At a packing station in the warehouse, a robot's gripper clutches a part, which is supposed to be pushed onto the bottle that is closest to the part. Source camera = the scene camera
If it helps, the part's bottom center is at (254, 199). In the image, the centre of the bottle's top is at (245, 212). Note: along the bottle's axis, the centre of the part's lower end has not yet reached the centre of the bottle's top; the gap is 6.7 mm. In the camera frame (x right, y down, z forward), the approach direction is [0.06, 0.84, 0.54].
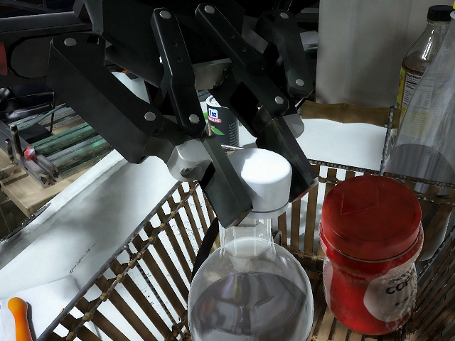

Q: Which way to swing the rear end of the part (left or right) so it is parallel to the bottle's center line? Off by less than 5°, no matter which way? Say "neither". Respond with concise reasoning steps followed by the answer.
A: Bottom at (254, 199)
20 mm back along its center line: (259, 163)
If it were straight, that would be at (253, 164)
The difference has a component of 5.7 px right
At about 2.22 px/mm, that's 5.7 / 2.22 = 2.6 mm
Its rear end leans asin(2.6 / 20) = 7° that way, so its bottom points left
=> left

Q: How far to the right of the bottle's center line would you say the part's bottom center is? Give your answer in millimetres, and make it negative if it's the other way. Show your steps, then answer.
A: Bottom at (254, 199), bottle at (245, 212)
Gap along the axis ≈ 6.7 mm
Pushed straight on, it lands at (255, 211)
Its miss has a component of 10.2 px right
Scale that way ≈ 2.08 px/mm
Offset = 10.2 / 2.08 = 4.9 mm
=> 4.9
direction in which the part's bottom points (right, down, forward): [-0.07, 0.85, 0.52]
